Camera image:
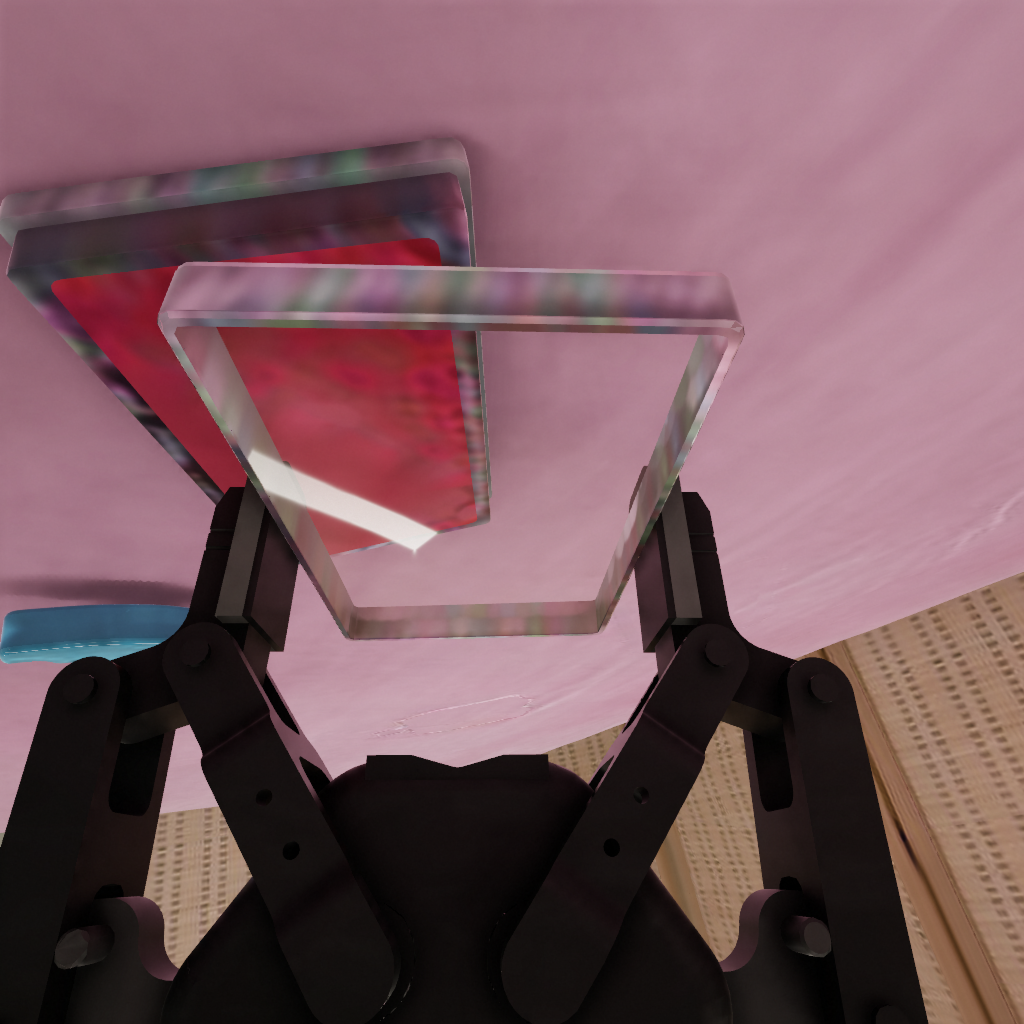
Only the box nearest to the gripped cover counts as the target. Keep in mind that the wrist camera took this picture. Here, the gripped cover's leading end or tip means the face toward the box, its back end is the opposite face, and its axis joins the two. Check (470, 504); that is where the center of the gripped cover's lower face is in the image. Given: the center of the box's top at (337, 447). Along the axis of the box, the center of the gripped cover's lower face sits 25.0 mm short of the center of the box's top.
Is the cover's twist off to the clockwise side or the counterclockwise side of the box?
clockwise
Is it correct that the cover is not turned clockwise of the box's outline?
No
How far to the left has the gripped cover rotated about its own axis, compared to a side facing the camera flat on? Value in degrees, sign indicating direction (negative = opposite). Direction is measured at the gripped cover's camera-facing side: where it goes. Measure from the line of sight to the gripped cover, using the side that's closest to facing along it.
3
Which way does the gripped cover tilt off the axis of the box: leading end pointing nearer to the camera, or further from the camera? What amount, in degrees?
2 degrees further
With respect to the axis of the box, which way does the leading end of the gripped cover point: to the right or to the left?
right
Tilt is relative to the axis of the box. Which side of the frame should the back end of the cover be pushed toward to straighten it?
Right
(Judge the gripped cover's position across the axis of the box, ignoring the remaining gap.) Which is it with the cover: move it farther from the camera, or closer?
Move it farther from the camera, 7.5 mm.
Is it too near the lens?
Yes
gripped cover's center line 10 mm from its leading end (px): (469, 542)
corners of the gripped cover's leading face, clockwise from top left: (168, 260), (738, 270), (602, 609), (348, 609)
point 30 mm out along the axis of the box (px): (345, 554)
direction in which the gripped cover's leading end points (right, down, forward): [-0.01, -0.86, 0.51]
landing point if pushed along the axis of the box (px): (454, 417)
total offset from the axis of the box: 30.3 mm
